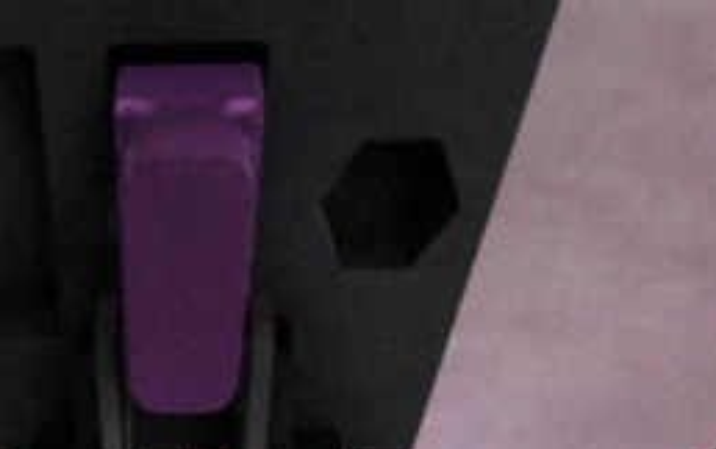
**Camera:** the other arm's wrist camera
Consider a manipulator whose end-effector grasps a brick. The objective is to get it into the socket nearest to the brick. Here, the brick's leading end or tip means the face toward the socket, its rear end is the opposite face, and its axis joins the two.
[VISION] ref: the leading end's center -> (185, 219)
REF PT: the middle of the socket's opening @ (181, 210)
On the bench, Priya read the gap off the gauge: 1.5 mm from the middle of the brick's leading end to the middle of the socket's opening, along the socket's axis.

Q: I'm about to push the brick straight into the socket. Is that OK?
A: Yes. It's lined up and straight, so slide it straight in.

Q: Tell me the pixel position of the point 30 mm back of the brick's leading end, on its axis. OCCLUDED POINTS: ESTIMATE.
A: (185, 285)

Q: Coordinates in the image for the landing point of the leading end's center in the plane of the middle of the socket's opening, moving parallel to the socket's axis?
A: (185, 215)

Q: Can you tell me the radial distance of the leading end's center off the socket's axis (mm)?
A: 1.6 mm

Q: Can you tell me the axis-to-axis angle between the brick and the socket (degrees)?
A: 2°
